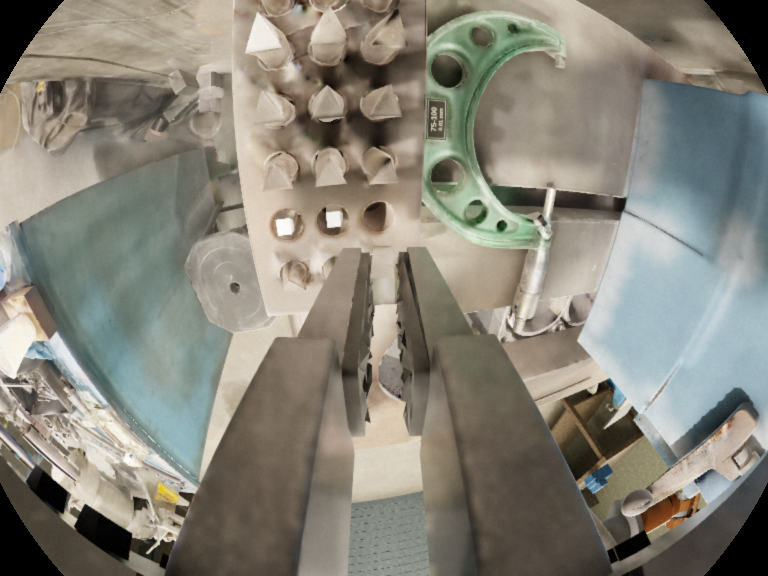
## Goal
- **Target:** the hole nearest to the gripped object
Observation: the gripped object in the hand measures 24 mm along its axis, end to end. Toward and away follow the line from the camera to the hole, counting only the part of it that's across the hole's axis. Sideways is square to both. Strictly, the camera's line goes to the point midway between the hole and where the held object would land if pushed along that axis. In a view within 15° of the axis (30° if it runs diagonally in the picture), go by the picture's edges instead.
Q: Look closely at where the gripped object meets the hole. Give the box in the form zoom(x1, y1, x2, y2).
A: zoom(280, 150, 470, 340)
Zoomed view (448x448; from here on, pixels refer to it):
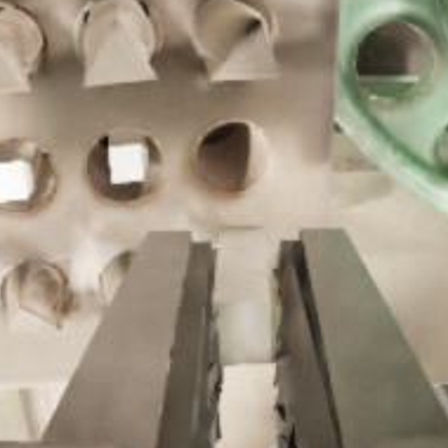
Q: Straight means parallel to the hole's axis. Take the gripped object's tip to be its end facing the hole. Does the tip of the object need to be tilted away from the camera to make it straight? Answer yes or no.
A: no
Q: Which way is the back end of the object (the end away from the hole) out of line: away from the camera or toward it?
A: Toward it
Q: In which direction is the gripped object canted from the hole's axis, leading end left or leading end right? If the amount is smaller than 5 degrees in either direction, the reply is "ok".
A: Right
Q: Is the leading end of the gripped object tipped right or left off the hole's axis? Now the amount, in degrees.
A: 6.4 degrees right
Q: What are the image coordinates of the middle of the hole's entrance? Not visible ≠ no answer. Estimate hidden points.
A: x=233, y=159
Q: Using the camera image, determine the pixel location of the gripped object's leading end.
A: x=246, y=250
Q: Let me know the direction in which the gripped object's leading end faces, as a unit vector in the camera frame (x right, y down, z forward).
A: [0.00, -0.41, 0.91]
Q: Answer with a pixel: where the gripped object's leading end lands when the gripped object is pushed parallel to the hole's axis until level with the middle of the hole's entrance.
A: x=210, y=171
